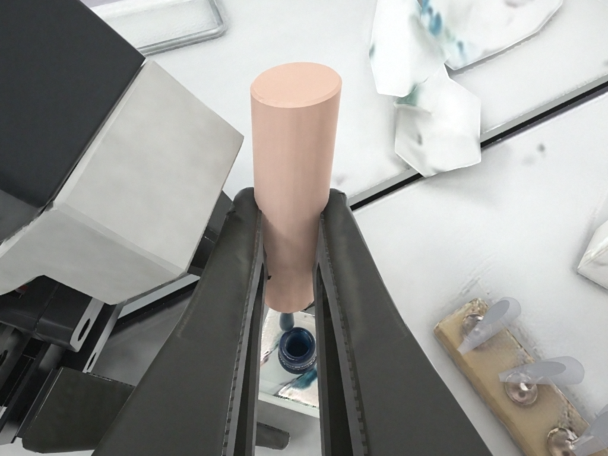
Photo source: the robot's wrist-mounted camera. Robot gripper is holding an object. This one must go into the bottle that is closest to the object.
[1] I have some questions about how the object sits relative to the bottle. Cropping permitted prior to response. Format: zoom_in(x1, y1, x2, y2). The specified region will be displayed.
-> zoom_in(240, 270, 340, 370)
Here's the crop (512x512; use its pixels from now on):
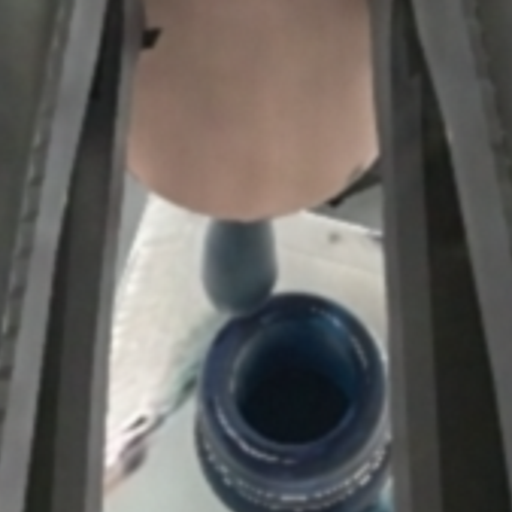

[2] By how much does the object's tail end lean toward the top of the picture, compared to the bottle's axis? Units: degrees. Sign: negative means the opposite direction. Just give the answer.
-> 8

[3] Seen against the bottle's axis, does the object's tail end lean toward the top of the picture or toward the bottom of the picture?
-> Up

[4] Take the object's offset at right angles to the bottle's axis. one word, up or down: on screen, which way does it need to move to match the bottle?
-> down
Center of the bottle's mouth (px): (293,379)
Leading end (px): (237,289)
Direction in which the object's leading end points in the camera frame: [-0.05, 0.61, 0.79]
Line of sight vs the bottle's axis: 14 degrees
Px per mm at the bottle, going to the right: 16.4
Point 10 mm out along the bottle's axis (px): (289,335)

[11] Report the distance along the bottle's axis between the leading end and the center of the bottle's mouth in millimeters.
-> Hard to tell from nearly end-on: probably 0 to 10 mm. A look from the side would help.
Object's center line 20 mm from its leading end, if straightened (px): (220,179)
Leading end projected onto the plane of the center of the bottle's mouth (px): (241,311)
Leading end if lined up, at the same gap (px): (291,359)
